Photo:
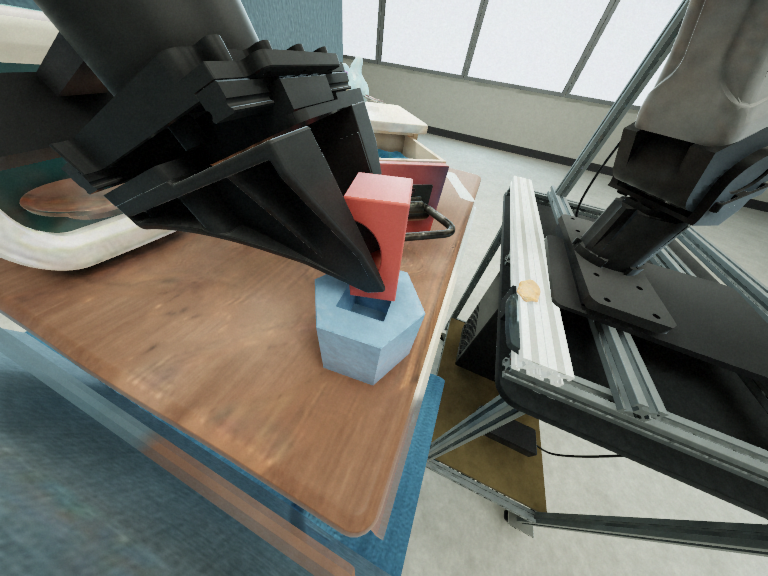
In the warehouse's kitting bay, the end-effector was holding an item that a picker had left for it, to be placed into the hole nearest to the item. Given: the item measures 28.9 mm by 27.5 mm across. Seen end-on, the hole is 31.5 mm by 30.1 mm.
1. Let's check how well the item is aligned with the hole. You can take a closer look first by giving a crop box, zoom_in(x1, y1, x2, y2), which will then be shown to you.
zoom_in(260, 160, 460, 360)
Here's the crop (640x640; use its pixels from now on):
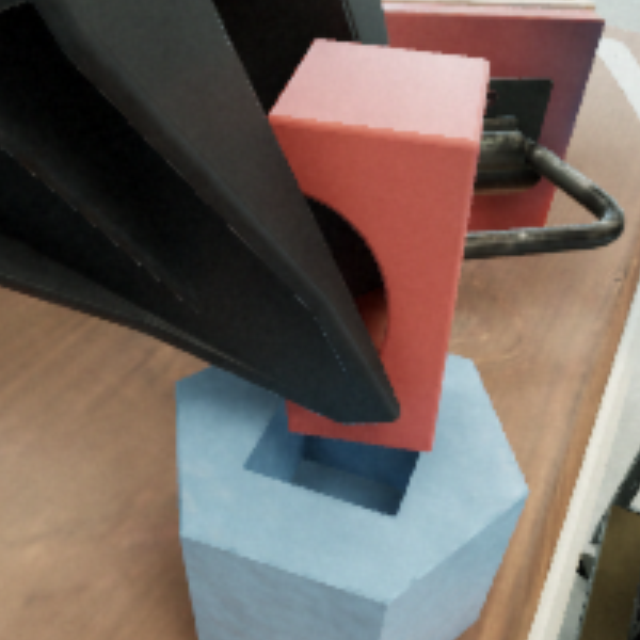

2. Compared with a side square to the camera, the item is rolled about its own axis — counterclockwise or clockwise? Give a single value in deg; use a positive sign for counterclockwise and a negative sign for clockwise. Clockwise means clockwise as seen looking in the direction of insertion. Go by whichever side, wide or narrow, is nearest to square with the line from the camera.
-7

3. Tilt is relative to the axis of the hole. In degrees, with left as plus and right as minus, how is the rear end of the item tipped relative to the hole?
+3°

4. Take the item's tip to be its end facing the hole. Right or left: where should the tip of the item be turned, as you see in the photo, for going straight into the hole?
left

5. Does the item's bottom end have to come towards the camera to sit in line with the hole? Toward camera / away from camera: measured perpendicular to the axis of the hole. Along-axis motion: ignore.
Yes

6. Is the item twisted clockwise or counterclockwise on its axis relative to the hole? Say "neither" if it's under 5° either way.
Counterclockwise

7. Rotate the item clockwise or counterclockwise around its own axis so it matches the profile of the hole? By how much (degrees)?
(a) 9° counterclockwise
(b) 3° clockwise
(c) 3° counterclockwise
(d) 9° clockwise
d

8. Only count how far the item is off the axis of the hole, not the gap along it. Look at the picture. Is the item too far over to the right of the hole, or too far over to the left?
right

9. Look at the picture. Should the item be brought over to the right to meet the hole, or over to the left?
left
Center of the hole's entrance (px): (346, 433)
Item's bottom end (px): (371, 390)
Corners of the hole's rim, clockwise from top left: (305, 362), (439, 402), (396, 518), (241, 468)
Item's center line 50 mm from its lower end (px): (384, 154)
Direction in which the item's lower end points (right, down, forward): [-0.06, 0.69, 0.72]
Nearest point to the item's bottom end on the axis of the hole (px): (348, 416)
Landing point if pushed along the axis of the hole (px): (369, 407)
